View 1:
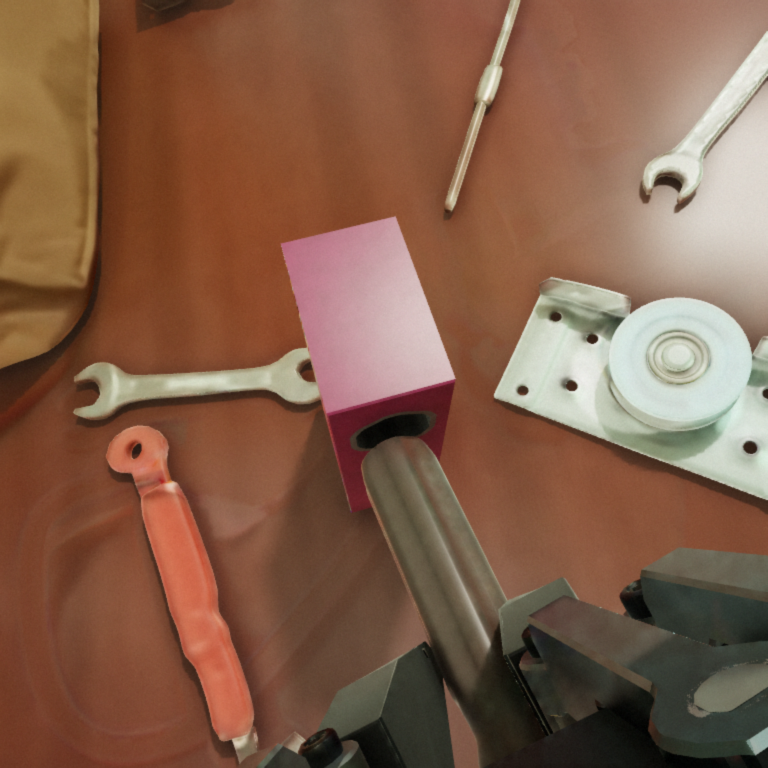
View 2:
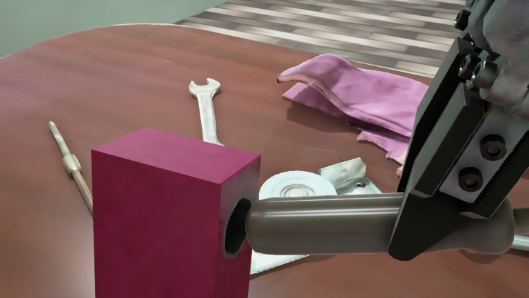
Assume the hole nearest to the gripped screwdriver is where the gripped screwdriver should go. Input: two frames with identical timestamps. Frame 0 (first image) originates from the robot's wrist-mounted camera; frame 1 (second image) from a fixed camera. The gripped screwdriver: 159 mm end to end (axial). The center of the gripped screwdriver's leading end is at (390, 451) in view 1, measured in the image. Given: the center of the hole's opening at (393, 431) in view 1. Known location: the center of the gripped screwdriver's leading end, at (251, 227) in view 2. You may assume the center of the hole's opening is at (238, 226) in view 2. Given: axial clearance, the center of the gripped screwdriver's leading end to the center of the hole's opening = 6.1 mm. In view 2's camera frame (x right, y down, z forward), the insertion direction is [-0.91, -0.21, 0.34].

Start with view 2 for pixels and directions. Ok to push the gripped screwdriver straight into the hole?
Not yet. Swing the gripped screwdriver's back end 16.3° toward the bottom of the picture and 4.3° further from the camera, pivoting on its leading end. Shift the gripped screwdriver 0.9 mm toward the bottom of the picture and 3.7 mm further from the camera. Then slide it straight in.
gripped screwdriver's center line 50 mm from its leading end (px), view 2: (394, 223)
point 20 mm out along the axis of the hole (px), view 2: (289, 241)
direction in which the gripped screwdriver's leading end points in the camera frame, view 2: [-0.93, 0.08, 0.35]
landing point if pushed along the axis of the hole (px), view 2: (235, 222)
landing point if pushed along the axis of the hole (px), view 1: (383, 430)
